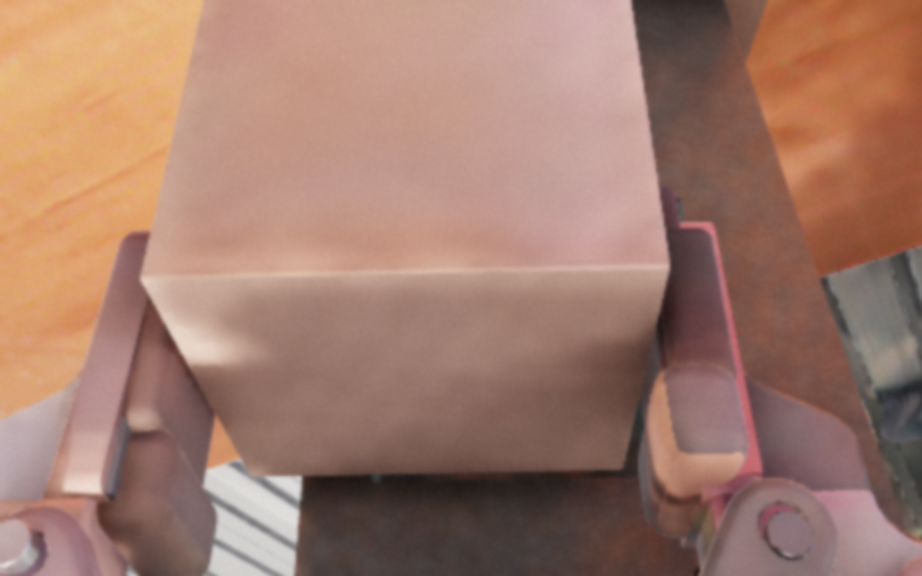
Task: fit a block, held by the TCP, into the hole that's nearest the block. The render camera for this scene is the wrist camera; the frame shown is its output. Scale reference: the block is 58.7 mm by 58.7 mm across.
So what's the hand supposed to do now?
Tilt the block's tail end 3 degrees right and 6 degrees to the far side, pivoting on its leading end. Move the block 0.019 m right and 0.005 m to the far side. Then push it straight in.
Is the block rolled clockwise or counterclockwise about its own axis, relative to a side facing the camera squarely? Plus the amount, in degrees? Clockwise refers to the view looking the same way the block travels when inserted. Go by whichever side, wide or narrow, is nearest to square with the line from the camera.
7 degrees clockwise
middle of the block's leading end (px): (438, 311)
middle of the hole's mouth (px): (544, 322)
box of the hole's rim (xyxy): [371, 197, 746, 482]
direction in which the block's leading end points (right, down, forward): [0.03, 0.60, 0.80]
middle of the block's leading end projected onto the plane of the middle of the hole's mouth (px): (438, 333)
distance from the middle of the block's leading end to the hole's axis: 0.020 m
